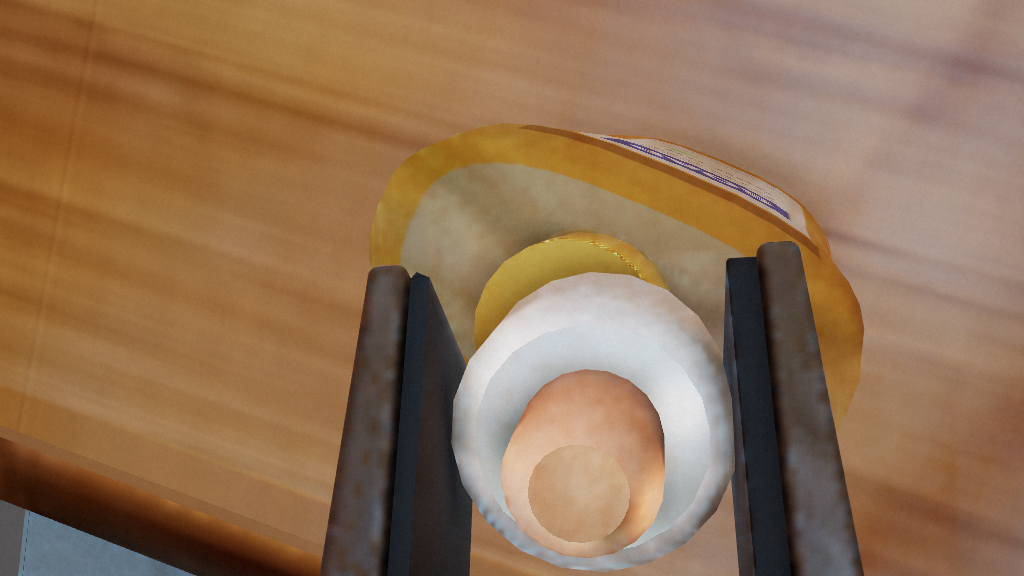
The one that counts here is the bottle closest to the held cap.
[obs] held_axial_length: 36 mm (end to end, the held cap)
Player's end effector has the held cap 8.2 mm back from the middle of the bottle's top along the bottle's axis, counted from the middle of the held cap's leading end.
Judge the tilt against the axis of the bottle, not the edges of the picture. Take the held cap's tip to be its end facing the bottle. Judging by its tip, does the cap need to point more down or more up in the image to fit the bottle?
down

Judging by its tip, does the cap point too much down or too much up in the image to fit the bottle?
up

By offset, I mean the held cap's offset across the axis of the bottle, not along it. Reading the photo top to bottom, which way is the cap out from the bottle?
Toward the bottom

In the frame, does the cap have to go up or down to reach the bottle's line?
It has to go up in the frame.

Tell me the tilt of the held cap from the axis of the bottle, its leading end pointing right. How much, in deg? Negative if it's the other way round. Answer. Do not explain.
-6

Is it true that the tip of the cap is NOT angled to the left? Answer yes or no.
no

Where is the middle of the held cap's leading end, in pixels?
(601, 396)

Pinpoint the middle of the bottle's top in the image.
(565, 335)

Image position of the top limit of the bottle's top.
(565, 238)

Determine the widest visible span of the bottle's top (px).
191

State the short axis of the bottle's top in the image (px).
183

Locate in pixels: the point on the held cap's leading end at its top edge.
(602, 271)

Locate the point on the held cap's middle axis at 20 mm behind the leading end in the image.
(590, 443)

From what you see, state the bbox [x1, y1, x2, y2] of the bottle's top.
[473, 239, 661, 428]

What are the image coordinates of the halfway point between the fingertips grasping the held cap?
(590, 327)

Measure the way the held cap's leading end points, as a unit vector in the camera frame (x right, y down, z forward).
[0.14, -0.15, 0.98]

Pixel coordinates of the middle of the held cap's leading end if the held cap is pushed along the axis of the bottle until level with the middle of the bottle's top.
(611, 383)

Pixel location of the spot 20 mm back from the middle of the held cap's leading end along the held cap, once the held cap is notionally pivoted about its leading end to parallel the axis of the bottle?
(570, 436)
